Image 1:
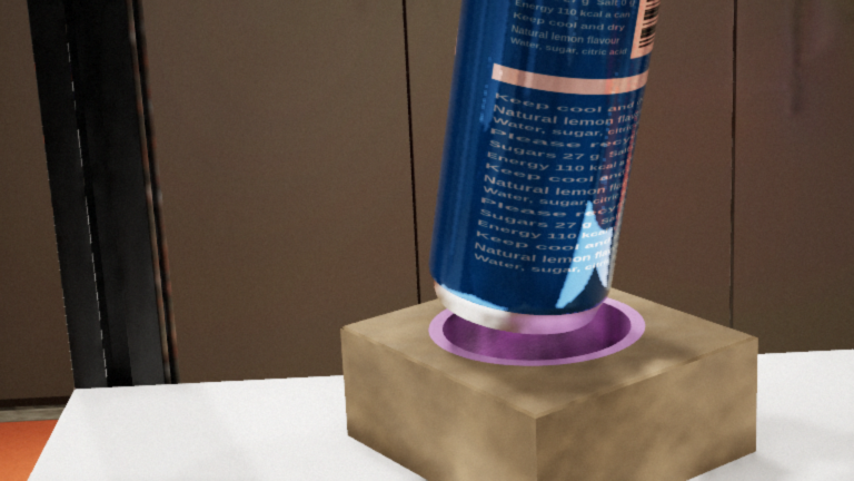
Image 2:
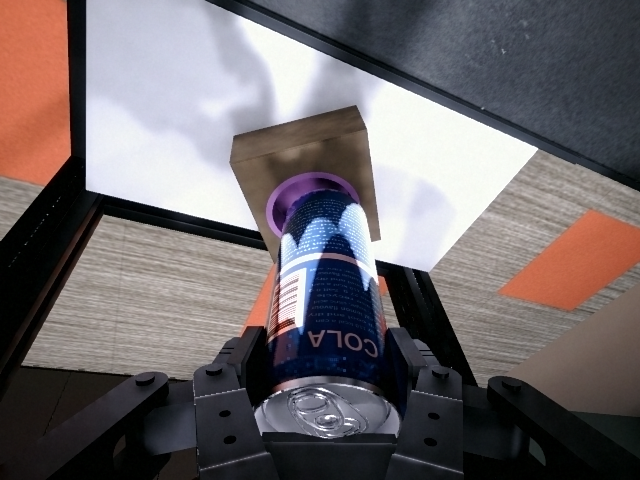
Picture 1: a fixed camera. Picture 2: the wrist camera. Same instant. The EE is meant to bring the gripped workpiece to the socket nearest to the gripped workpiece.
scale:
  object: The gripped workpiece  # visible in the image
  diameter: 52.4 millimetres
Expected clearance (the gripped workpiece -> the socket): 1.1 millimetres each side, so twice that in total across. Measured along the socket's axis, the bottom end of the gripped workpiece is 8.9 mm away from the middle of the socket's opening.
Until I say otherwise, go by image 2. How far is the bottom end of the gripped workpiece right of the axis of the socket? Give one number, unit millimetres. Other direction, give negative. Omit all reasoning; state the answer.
7
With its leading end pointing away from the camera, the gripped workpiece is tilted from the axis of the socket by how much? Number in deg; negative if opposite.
9
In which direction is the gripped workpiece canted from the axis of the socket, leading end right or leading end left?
Right
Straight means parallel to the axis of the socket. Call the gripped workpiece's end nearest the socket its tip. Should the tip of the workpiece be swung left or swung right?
It should be swung left.
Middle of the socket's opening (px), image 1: (536, 325)
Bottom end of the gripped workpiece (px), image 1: (515, 300)
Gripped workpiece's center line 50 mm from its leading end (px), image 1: (540, 135)
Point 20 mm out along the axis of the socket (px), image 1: (534, 259)
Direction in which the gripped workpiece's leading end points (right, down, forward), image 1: [-0.12, 0.92, 0.36]
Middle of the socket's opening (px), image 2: (313, 212)
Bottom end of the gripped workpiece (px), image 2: (325, 220)
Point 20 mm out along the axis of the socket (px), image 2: (316, 232)
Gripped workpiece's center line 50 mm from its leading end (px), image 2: (325, 269)
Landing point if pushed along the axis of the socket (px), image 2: (323, 211)
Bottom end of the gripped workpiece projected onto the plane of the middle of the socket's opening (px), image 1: (516, 330)
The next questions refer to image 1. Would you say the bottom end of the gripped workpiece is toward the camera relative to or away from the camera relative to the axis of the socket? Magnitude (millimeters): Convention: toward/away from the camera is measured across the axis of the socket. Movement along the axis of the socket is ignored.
Toward, 3 mm
